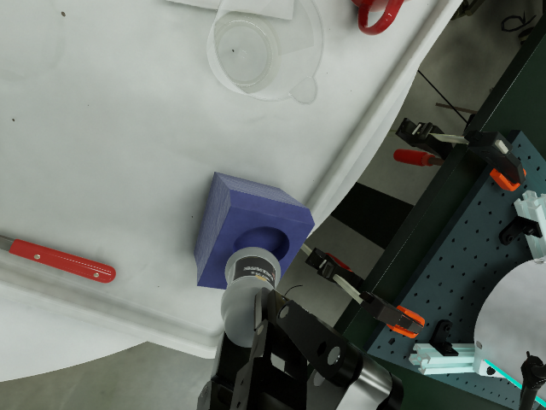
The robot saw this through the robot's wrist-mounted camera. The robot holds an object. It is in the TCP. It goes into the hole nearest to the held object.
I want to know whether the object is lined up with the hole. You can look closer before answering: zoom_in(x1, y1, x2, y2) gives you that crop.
zoom_in(120, 170, 360, 410)
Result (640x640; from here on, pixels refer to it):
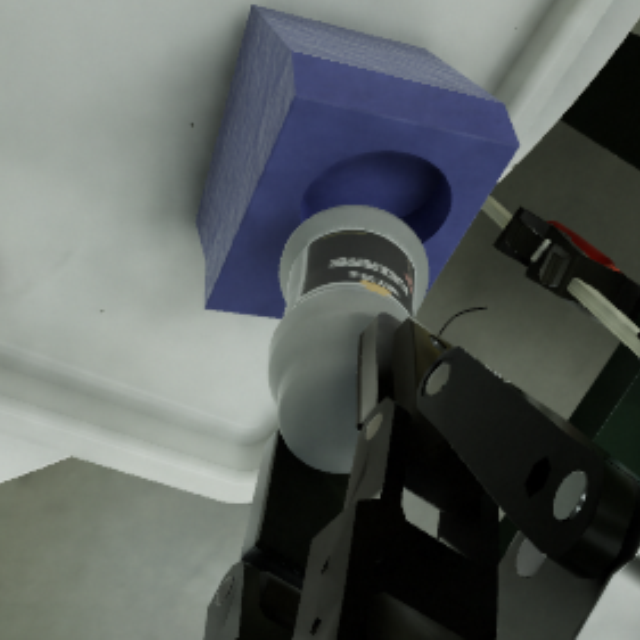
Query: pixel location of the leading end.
[354, 271]
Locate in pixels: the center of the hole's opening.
[376, 208]
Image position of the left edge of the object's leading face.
[281, 280]
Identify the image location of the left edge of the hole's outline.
[300, 220]
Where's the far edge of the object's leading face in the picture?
[362, 335]
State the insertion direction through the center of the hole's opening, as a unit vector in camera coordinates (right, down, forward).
[-0.15, -0.61, 0.77]
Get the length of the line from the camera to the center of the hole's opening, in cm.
27.9 cm
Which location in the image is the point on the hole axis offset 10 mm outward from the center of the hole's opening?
[380, 231]
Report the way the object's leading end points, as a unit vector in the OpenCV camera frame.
[-0.02, -0.29, 0.96]
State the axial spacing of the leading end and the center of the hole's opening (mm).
24 mm
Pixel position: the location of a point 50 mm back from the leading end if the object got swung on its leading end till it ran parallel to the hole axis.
[375, 424]
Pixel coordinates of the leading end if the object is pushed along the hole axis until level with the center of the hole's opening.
[346, 212]
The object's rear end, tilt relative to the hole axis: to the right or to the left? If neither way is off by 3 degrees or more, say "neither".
Left
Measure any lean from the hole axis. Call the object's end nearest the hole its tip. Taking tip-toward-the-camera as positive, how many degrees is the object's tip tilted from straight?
-22 degrees
